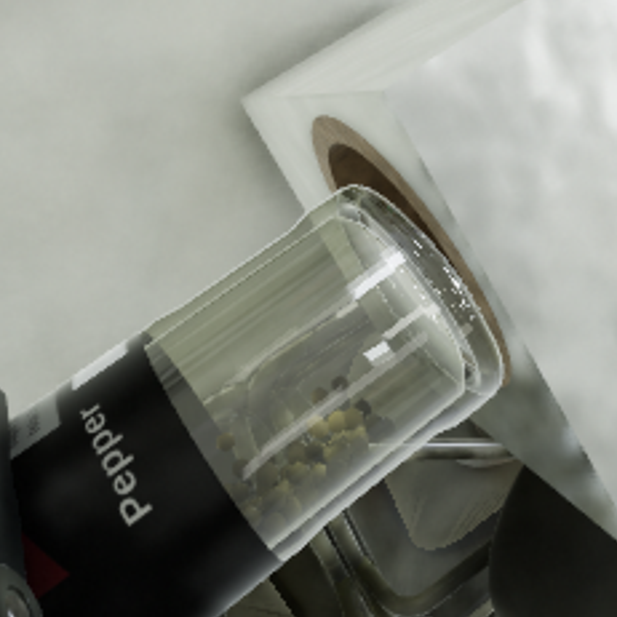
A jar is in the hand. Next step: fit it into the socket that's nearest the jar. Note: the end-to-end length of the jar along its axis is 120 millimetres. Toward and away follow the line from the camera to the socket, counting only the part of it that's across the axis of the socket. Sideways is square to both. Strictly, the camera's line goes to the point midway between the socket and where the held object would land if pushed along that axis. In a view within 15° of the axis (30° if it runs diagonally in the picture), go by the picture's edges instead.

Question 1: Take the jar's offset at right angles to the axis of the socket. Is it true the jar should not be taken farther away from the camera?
No
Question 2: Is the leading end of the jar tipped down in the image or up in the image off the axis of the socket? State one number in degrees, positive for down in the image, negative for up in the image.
-1
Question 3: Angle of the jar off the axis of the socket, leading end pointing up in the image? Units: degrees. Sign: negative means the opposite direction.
1
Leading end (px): (426, 278)
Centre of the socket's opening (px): (400, 250)
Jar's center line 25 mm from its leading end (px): (310, 365)
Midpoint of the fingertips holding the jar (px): (17, 483)
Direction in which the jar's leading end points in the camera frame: [0.81, -0.54, 0.24]
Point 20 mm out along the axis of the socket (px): (311, 312)
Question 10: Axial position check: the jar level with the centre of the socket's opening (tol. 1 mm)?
Yes
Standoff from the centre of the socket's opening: 0 mm
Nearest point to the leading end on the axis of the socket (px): (399, 251)
